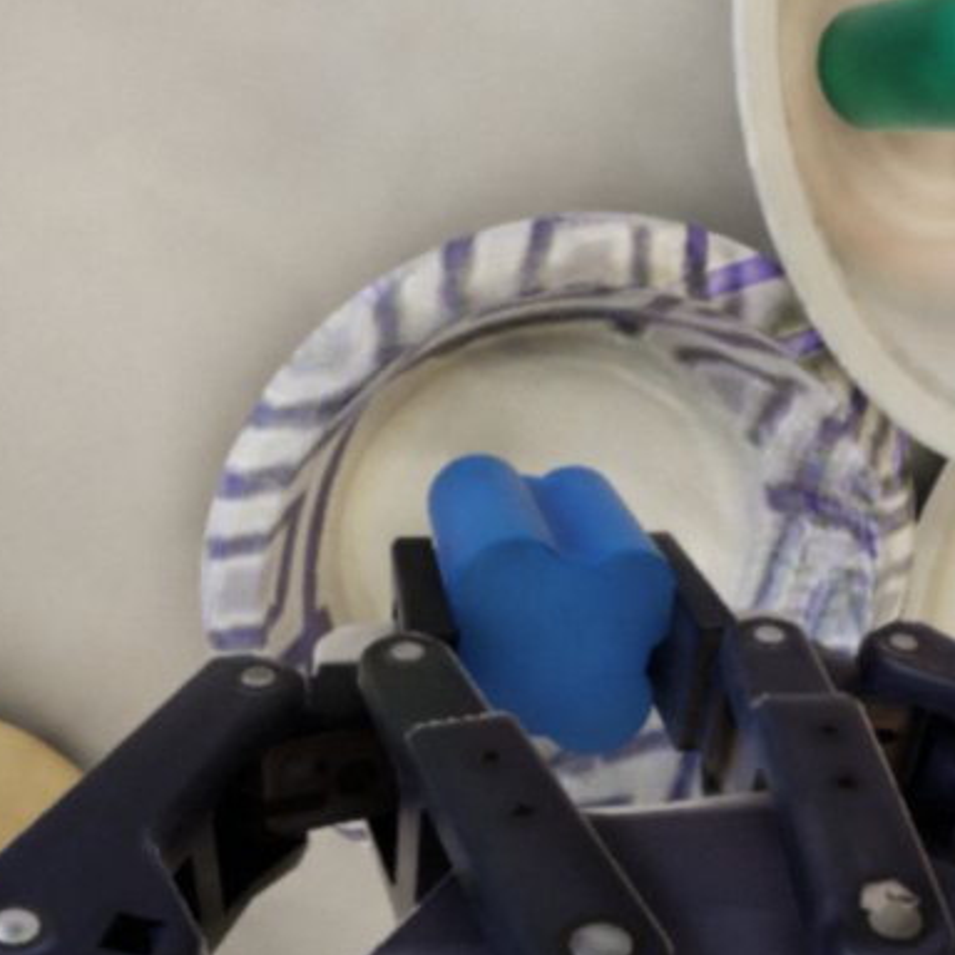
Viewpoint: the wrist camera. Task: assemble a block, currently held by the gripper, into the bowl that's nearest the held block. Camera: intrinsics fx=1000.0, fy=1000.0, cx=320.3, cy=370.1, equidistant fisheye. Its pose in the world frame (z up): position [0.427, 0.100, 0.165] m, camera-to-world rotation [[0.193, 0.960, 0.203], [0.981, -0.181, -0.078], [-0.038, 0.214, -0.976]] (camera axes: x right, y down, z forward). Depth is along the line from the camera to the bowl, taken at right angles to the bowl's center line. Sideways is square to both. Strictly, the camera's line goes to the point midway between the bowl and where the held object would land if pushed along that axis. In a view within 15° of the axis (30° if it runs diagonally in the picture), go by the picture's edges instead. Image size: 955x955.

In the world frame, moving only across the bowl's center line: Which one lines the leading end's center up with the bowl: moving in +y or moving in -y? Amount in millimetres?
12.9 mm +y
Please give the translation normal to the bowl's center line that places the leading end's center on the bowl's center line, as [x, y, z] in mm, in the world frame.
[16.9, 12.9, 0.0]
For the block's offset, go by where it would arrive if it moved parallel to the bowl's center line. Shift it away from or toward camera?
Away
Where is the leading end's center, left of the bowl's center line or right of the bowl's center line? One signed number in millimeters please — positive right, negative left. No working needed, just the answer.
-8.3
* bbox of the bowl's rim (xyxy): [264, 289, 874, 861]
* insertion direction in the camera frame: [0.04, -0.21, 0.98]
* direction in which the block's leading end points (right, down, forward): [0.02, -0.22, 0.98]
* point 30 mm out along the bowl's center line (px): (625, 689)
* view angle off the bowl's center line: 29.3°
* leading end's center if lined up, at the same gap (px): (591, 616)
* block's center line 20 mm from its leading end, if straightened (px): (532, 596)
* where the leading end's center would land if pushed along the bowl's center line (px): (514, 547)
